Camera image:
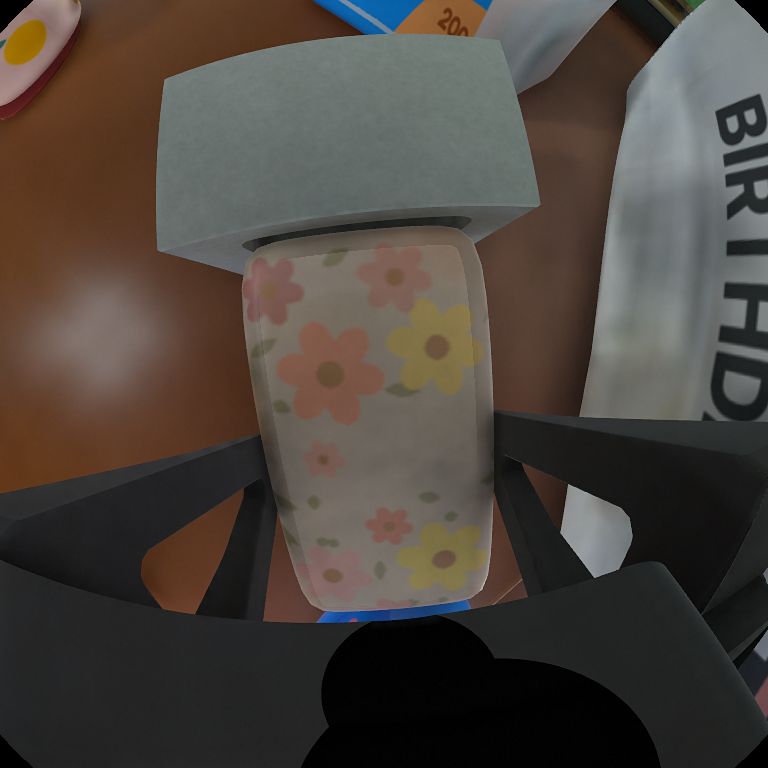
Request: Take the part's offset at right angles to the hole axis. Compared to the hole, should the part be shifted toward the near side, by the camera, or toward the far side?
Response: Toward the far side, 6.0 mm.
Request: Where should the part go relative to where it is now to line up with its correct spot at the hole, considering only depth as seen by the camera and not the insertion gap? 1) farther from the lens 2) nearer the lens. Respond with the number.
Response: 1
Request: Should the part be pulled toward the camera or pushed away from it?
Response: pushed
